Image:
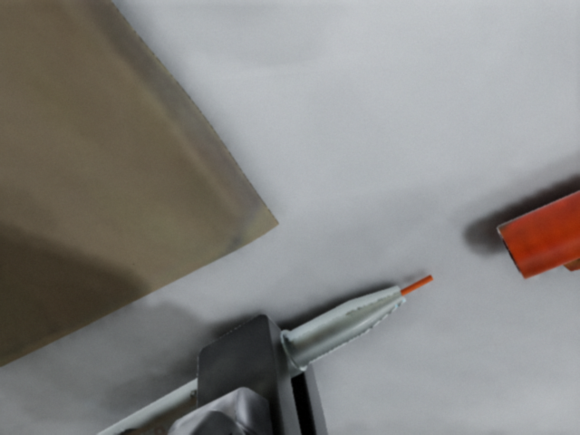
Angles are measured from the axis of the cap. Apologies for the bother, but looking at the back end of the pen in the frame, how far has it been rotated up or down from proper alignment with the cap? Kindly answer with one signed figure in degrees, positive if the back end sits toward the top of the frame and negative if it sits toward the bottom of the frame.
-5°

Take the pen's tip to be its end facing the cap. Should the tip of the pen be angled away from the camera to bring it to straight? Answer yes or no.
no

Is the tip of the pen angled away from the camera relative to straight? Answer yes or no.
yes

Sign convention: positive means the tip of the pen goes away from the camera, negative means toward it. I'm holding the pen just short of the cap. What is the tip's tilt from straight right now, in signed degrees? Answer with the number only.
4

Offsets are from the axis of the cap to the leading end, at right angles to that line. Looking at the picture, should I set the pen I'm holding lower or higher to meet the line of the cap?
lower

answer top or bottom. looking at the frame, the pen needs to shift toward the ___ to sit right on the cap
bottom
